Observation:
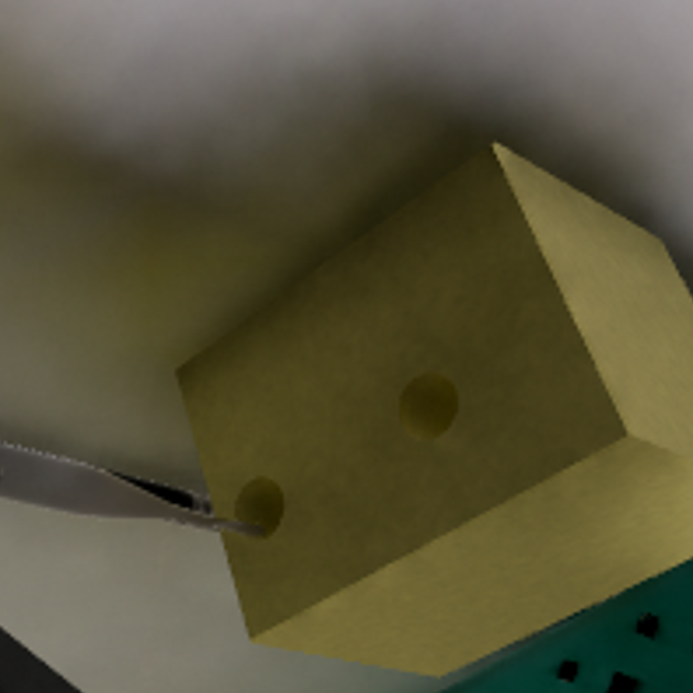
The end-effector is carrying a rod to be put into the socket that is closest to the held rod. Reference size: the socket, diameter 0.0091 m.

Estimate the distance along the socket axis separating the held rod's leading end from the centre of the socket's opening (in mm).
3.7 mm

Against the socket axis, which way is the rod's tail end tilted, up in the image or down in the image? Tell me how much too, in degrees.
Down, 1°

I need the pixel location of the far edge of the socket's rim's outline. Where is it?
[235, 502]

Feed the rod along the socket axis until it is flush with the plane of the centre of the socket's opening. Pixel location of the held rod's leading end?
[280, 537]

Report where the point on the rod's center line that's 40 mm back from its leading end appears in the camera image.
[51, 483]

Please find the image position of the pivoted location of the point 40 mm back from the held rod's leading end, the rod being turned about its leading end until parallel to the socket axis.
[48, 478]

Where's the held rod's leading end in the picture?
[263, 533]

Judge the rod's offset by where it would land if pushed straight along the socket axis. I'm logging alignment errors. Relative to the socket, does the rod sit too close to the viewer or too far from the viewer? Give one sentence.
It sits too close to the viewer.

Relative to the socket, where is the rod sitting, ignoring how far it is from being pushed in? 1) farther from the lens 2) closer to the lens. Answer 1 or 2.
2

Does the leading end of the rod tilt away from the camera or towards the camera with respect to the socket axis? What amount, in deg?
Away, 1°

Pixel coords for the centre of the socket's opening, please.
[259, 508]
